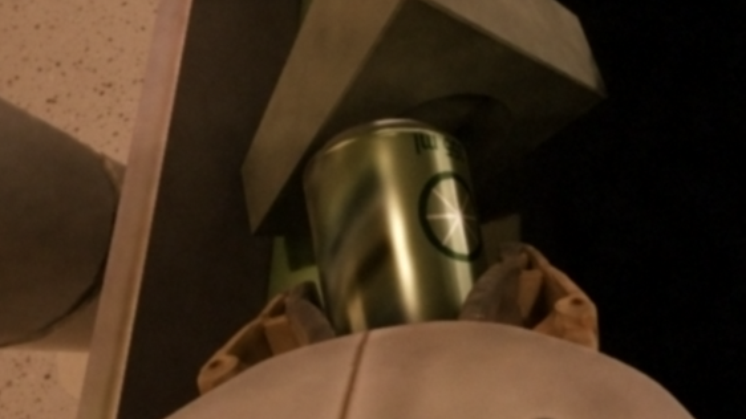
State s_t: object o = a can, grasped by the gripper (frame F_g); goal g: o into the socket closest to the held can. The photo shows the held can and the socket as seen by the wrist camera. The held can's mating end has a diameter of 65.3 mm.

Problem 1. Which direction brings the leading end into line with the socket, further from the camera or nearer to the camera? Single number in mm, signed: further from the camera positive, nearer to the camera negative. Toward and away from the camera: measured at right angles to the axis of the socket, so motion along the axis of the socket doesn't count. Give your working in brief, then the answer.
Leading end at (381, 150), socket at (438, 148)
Gap along the axis ≈ 4.8 mm
Pushed straight in, it lands at (379, 139)
Its miss has a component of 24.7 px nearer to the camera
Scale that way ≈ 1.27 px/mm
Offset = 24.7 / 1.27 = 19.4 mm
Final answer: +19.4
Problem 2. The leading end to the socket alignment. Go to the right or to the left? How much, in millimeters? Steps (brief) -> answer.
Leading end at (381, 150), socket at (438, 148)
Gap along the axis ≈ 4.8 mm
Pushed straight in, it lands at (379, 139)
Its miss has a component of 54.9 px to the left
Scale that way ≈ 2.32 px/mm
Offset = 54.9 / 2.32 = 23.7 mm
Final answer: Right, 23.7 mm
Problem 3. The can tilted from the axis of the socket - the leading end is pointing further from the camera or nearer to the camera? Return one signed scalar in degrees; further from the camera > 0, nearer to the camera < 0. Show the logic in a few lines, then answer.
If it were straight, the can would be seen about 59° from end-on
It's seen about 66° from end-on
Its rear end leans 66 - 59 = 7° further from the camera, so its leading end points nearer to the camera
Final answer: -7
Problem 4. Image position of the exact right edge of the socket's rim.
(512, 126)
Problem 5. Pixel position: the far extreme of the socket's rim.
(442, 180)
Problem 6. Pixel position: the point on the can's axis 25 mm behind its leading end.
(392, 209)
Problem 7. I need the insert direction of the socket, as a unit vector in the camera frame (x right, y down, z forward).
[-0.24, -0.95, 0.20]
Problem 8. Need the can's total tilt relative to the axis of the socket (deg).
8 degrees
